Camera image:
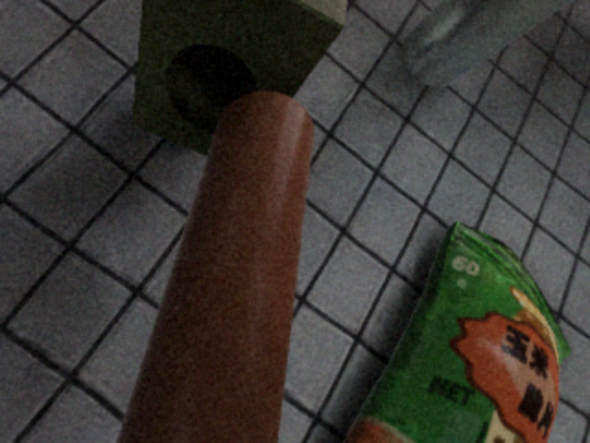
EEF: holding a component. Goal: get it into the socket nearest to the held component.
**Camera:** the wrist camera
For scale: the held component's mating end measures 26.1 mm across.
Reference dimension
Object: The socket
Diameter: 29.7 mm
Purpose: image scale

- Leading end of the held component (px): [264, 132]
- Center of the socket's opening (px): [210, 94]
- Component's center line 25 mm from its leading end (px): [247, 207]
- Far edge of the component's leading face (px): [250, 162]
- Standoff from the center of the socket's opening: 15.5 mm
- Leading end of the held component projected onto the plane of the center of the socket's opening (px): [272, 95]

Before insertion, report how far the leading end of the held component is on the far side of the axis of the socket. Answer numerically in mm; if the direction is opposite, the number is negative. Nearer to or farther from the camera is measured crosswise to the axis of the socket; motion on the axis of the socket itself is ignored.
-6.3

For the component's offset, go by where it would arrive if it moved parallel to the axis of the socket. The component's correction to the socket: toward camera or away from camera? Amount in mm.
Away from camera, 6.3 mm.

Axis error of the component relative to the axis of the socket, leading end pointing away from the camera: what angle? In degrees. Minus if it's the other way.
0

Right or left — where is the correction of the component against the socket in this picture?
Left

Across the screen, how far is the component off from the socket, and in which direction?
18.4 mm to the right
